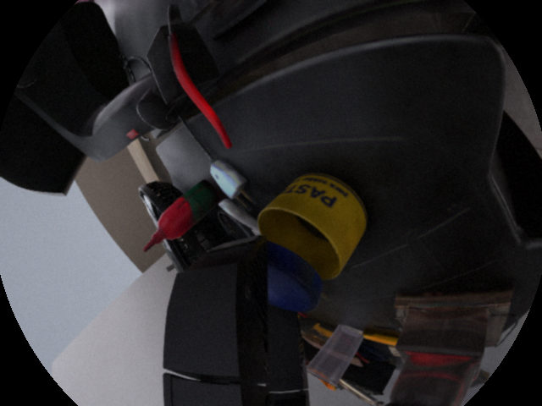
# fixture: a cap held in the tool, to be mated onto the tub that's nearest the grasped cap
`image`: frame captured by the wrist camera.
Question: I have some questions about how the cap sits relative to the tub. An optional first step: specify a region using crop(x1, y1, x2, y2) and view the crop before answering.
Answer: crop(190, 170, 370, 350)
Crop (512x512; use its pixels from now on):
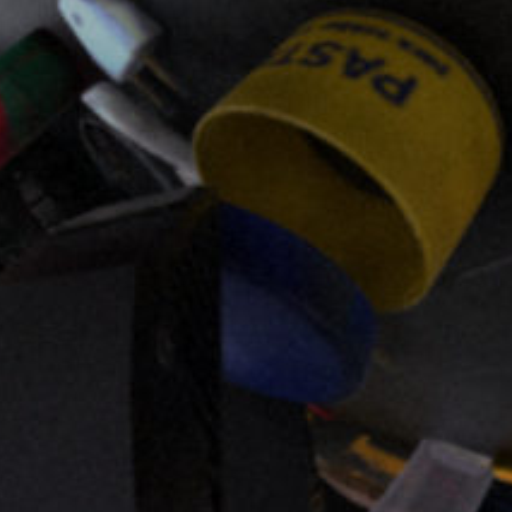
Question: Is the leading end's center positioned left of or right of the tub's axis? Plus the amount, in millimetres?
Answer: 0 mm
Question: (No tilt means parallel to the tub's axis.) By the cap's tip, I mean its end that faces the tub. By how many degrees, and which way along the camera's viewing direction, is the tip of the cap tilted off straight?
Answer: 7.1° away from the camera
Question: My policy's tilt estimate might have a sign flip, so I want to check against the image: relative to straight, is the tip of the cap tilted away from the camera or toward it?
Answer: The tip is tilted away from the camera.
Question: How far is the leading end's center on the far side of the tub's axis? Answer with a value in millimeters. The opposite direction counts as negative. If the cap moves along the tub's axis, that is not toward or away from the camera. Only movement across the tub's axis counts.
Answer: 16
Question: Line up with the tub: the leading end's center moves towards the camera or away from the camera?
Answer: Towards
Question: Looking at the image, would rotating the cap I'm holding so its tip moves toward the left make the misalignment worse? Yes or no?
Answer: Yes
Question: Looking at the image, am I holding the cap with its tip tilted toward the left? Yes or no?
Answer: Yes
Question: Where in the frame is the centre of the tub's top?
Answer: (300, 222)
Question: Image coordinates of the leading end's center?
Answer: (246, 288)
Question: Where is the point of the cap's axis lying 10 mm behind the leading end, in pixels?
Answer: (227, 321)
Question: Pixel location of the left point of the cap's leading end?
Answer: (129, 215)
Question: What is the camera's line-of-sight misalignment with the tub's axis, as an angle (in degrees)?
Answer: 63.0°
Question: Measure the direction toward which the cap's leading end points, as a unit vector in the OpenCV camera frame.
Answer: [0.46, -0.59, 0.66]
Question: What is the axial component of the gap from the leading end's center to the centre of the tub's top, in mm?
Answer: 15 mm
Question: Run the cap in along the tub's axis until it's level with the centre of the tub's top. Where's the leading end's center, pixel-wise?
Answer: (281, 245)
